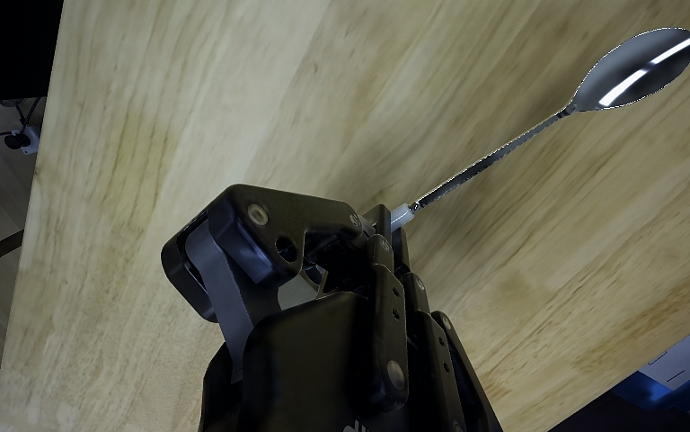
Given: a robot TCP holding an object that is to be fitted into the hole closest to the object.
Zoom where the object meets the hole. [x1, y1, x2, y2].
[270, 230, 370, 330]
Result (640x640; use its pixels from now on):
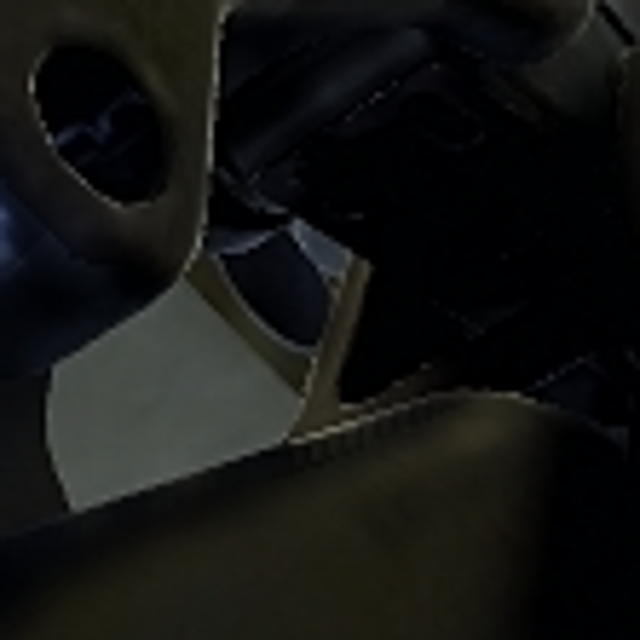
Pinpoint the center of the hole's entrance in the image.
[276, 275]
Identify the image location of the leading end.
[308, 244]
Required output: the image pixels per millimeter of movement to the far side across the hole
5.8
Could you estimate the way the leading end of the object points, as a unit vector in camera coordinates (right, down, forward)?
[-0.78, 0.53, 0.34]
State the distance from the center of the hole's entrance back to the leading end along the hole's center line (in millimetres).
1.3 mm
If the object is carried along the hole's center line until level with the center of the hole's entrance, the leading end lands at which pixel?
[298, 252]
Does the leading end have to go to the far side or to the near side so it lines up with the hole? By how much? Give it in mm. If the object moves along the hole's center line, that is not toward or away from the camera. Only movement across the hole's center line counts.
near side, 5.5 mm
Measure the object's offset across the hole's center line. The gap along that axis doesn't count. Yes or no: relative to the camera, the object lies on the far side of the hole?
Yes
